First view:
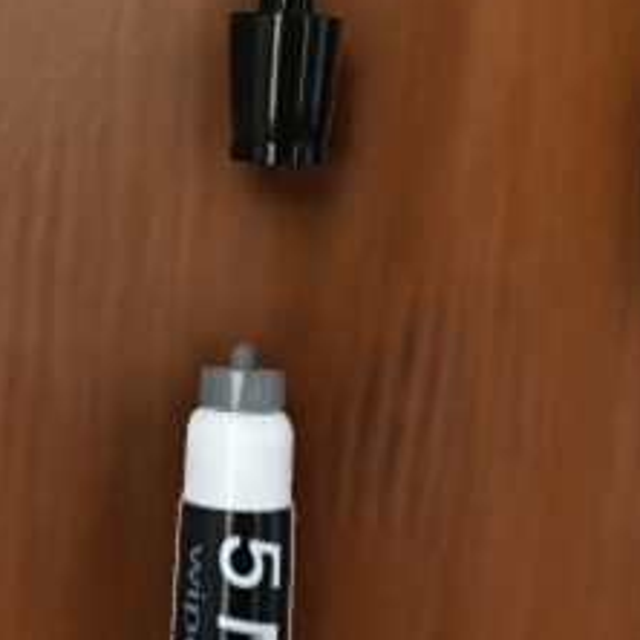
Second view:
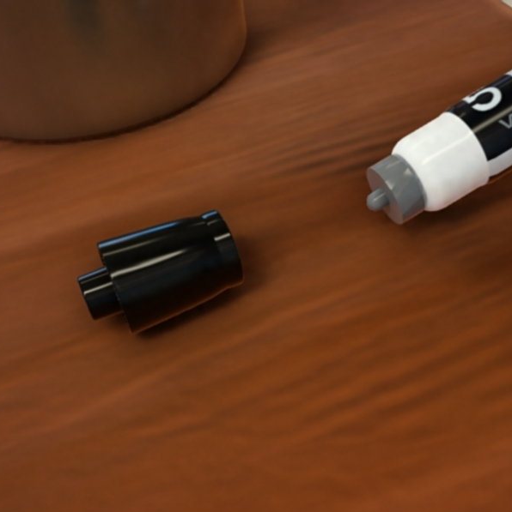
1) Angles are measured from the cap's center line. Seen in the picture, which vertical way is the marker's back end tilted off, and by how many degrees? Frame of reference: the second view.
Up, 10°
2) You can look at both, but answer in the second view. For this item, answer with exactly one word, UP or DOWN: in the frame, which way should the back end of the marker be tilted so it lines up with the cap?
DOWN
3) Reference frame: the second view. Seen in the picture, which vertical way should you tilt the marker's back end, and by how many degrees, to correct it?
Down, 10°
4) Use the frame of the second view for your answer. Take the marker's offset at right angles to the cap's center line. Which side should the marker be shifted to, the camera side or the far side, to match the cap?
The far side, 2.3 mm.
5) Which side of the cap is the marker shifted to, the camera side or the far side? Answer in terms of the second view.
The camera side, 2.3 mm.
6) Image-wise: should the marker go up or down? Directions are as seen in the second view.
Up
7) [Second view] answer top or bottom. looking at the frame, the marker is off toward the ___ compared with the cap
bottom
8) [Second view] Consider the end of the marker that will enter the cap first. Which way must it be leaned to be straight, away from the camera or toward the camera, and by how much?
Toward the camera, 9°
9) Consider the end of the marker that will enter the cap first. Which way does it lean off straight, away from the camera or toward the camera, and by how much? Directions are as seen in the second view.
Away from the camera, 9°
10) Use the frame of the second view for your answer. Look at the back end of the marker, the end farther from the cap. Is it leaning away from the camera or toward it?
Toward it
